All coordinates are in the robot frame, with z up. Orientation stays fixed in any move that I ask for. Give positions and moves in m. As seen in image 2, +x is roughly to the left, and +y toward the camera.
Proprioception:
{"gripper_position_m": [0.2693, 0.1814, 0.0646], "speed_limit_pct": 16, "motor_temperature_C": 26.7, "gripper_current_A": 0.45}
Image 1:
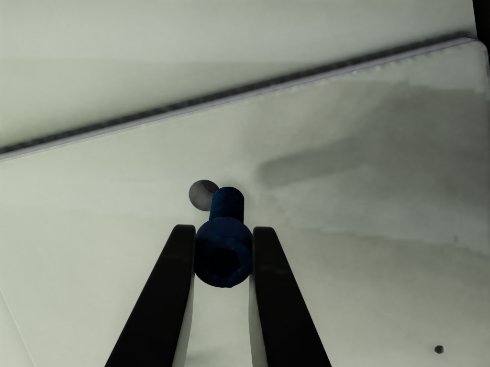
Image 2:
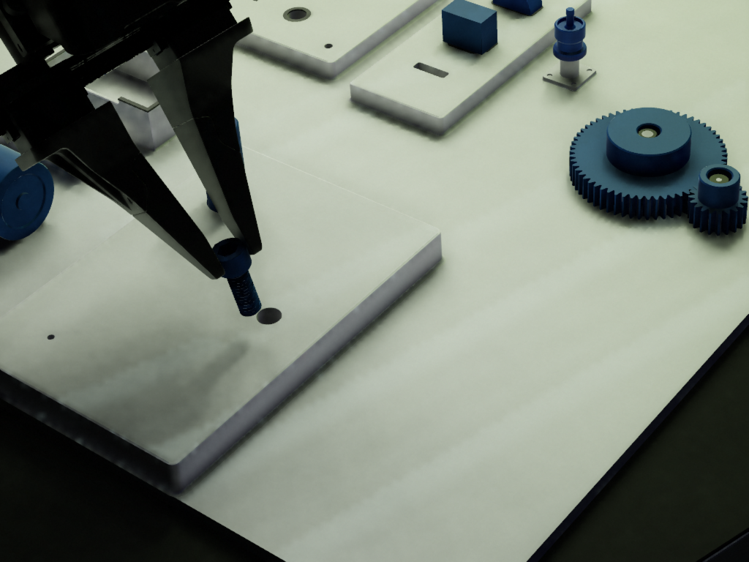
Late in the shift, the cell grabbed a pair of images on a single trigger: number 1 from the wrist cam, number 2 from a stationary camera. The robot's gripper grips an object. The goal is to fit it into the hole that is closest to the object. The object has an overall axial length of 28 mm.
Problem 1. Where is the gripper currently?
[0.2693, 0.1814, 0.0646]

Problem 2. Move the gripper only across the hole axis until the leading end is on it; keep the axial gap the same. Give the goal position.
[0.2635, 0.1749, 0.0646]

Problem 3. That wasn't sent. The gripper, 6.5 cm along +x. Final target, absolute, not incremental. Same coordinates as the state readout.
[0.3343, 0.1814, 0.0646]
